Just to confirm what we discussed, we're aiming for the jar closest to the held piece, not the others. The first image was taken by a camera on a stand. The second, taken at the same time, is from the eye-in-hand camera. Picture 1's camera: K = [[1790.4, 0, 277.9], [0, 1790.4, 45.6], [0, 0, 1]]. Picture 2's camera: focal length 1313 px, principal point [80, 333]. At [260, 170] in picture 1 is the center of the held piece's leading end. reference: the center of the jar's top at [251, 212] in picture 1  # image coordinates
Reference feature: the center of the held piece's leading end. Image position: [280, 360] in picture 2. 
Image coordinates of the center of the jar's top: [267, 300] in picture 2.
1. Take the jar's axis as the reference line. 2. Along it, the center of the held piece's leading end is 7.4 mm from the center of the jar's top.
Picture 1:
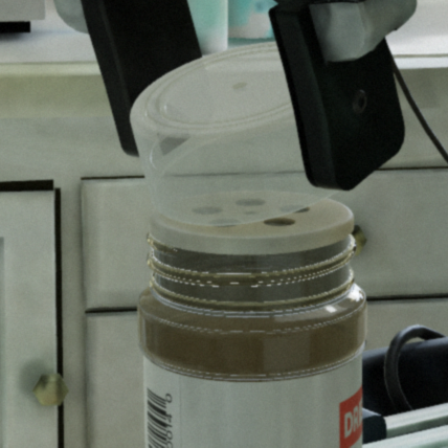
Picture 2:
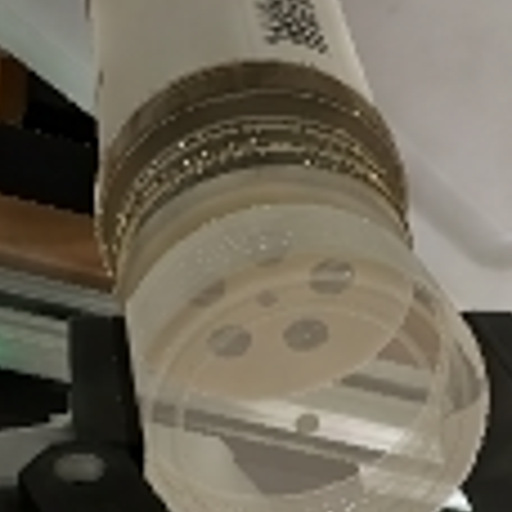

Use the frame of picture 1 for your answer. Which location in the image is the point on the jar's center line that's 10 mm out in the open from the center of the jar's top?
[250, 161]

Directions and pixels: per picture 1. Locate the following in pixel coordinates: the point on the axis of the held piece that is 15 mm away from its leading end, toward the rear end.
[243, 100]

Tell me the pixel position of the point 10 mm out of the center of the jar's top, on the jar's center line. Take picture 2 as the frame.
[278, 351]

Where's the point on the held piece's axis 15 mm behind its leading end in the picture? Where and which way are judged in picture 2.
[303, 414]

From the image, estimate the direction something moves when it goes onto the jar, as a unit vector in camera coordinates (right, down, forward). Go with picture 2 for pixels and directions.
[-0.03, -0.67, 0.74]

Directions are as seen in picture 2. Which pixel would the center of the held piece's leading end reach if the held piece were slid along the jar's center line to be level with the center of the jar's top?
[273, 323]

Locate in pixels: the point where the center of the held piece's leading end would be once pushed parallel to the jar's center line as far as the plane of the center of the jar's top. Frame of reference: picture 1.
[261, 207]

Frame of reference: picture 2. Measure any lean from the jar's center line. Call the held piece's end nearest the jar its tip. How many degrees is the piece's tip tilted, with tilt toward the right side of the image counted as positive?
-5°

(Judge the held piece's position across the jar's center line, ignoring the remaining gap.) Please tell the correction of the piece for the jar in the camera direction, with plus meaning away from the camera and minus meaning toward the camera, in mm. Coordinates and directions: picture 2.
-4 mm

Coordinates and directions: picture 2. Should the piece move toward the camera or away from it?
toward

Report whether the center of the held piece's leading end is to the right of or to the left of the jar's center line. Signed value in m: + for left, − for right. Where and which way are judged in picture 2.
0.000

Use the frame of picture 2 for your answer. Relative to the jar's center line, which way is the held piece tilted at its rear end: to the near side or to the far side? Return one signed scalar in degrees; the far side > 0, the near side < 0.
-17

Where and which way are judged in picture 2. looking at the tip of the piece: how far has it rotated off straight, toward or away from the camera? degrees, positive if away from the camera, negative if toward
+17°

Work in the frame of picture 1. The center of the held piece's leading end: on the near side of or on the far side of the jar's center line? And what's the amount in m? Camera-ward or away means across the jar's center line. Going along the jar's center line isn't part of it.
far side, 0.004 m

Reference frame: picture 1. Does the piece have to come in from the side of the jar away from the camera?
Yes
